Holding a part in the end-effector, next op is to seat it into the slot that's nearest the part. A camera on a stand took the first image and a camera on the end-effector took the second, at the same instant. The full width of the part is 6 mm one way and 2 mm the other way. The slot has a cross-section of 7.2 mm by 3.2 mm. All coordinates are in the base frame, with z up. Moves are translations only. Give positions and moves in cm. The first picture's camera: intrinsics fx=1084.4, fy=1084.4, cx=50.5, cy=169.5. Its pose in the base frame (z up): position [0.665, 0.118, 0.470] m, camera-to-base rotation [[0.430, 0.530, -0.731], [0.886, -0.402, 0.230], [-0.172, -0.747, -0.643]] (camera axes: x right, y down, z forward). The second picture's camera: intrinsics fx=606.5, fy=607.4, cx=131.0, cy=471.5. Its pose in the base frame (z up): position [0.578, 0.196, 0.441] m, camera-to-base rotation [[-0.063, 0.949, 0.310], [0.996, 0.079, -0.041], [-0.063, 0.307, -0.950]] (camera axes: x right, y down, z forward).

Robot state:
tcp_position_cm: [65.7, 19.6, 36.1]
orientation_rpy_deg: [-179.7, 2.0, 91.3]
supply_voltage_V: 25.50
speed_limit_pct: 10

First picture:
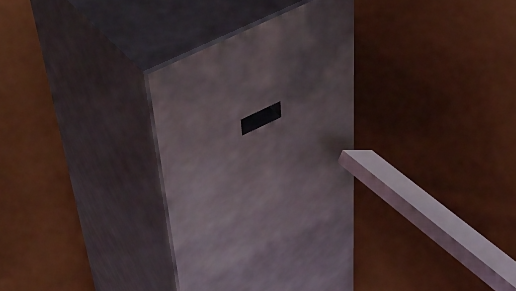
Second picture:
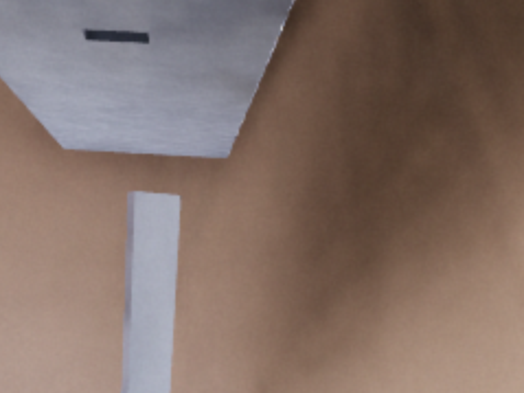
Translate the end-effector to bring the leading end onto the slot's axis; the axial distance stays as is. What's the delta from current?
[0.0, -0.5, 0.0]
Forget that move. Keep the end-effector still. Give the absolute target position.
[65.7, 19.6, 36.1]
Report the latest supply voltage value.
25.50 V
